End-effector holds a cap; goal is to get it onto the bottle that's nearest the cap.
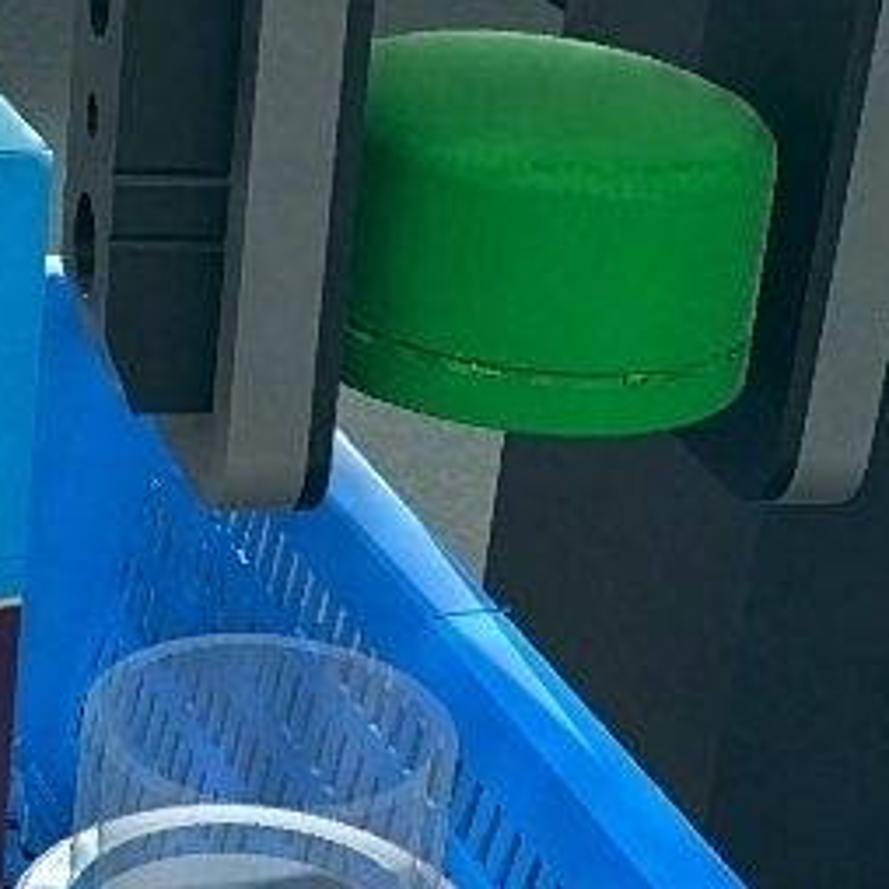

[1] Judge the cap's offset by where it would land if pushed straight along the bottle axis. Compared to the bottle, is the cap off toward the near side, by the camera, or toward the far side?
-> Toward the far side, 8.0 mm.
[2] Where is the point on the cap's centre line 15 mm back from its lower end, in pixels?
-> (544,122)
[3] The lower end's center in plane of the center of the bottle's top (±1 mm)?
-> No
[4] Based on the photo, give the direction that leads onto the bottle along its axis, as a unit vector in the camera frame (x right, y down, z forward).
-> [-0.14, 0.89, 0.44]
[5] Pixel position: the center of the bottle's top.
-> (271,722)
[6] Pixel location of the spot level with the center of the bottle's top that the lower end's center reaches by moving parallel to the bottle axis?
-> (463,688)
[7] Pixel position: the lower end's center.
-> (512,343)
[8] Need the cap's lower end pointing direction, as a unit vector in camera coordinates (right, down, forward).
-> [-0.14, 0.90, 0.42]
